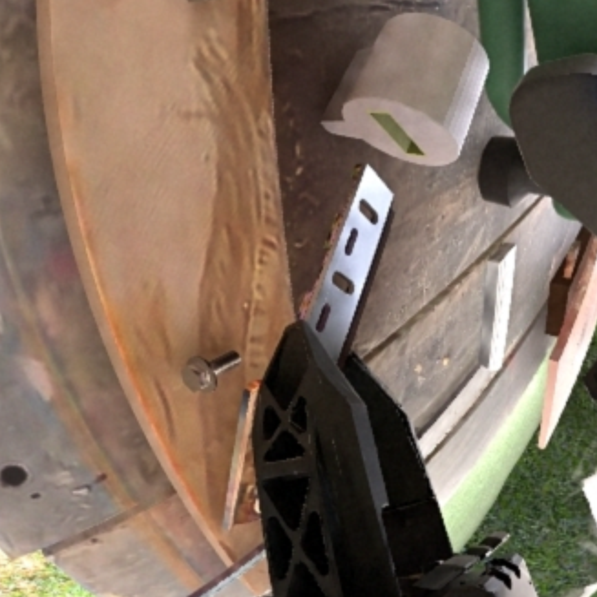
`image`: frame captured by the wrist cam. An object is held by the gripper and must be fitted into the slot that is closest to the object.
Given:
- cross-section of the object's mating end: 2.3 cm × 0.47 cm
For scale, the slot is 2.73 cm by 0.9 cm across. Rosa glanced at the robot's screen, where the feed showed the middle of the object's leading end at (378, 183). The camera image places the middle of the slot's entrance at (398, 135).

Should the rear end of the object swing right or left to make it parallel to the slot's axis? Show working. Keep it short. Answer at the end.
Leading end at (378, 183)
50 mm back along its center line: (329, 321)
If it were straight, that would be at (317, 318)
The difference has a component of 11.8 px right
At about 3.24 px/mm, that's 11.8 / 3.24 = 3.6 mm
Its rear end leans asin(3.6 / 50) = 4° that way, so its leading end points left
=> Left
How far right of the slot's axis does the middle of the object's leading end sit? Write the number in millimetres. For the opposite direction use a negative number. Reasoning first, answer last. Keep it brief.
Leading end at (378, 183), slot at (398, 135)
Gap along the axis ≈ 19.6 mm
Pushed straight in, it lands at (399, 134)
Its miss has a component of 0.7 px right
Scale that way ≈ 2.79 px/mm
Offset = 0.7 / 2.79 = 0.3 mm
=> +0.3
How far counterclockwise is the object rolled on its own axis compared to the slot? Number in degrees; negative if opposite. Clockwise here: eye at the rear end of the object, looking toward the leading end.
0
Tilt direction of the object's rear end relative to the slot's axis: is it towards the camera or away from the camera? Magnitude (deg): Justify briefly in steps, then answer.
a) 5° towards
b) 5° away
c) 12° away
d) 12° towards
If it were straight, the object would be seen about 74° from end-on
It's seen about 62° from end-on
Its rear end leans 74 - 62 = 12° towards the camera, so its leading end points away from the camera
=> d
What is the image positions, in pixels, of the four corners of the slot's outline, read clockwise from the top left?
(369, 113), (389, 114), (425, 155), (406, 153)
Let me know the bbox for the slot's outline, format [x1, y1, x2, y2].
[369, 113, 425, 155]
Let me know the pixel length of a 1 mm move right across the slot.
2.8
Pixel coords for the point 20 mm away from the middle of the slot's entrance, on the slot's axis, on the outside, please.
(377, 184)
